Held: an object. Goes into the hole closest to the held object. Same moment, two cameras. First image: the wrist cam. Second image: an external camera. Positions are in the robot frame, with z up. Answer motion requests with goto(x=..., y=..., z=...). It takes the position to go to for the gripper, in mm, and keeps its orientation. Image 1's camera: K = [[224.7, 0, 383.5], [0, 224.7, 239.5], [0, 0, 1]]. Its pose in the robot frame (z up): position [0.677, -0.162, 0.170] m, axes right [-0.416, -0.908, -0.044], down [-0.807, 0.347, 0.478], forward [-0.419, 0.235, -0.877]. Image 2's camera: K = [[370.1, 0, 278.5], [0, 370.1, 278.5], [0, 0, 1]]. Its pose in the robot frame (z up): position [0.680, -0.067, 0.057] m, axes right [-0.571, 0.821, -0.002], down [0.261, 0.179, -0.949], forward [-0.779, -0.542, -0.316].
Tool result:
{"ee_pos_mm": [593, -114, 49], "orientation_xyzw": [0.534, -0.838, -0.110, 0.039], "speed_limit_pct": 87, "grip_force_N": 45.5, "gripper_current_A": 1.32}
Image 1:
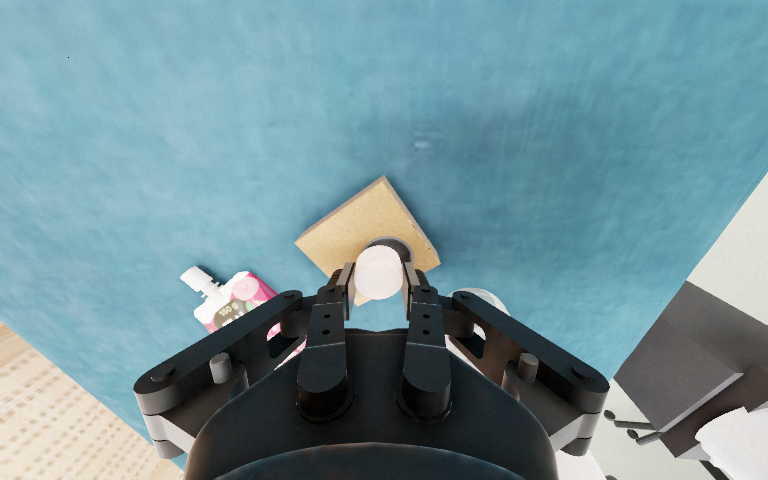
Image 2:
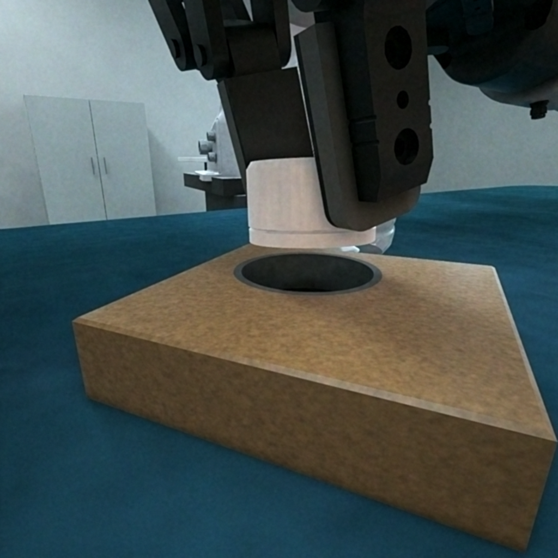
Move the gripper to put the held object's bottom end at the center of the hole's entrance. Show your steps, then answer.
Now at [593, -114, 49]
Move by [-5, -4, -10]
x: 593 - 5 = 588
y: -114 - 4 = -118
z: 49 - 10 = 39
Final answer: goto(x=588, y=-118, z=39)
